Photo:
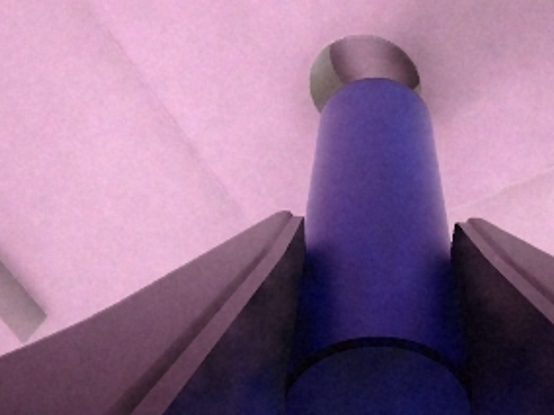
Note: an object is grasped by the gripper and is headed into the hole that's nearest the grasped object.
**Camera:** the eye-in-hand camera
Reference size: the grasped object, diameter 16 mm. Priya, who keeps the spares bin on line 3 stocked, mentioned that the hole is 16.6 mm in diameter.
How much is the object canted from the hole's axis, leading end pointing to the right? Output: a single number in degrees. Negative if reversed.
-9
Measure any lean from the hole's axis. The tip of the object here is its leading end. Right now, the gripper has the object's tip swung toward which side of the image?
Left
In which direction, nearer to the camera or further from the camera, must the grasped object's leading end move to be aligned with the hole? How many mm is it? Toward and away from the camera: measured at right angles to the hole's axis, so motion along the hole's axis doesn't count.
1.3 mm nearer
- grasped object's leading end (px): (375, 127)
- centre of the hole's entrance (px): (364, 88)
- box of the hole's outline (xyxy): [309, 35, 420, 137]
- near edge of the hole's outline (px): (383, 39)
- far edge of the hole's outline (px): (347, 134)
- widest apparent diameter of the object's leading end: 113 px
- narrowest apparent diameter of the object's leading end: 99 px
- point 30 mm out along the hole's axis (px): (316, 199)
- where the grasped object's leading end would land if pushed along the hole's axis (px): (383, 104)
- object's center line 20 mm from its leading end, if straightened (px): (347, 207)
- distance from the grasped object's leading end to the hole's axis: 3.8 mm
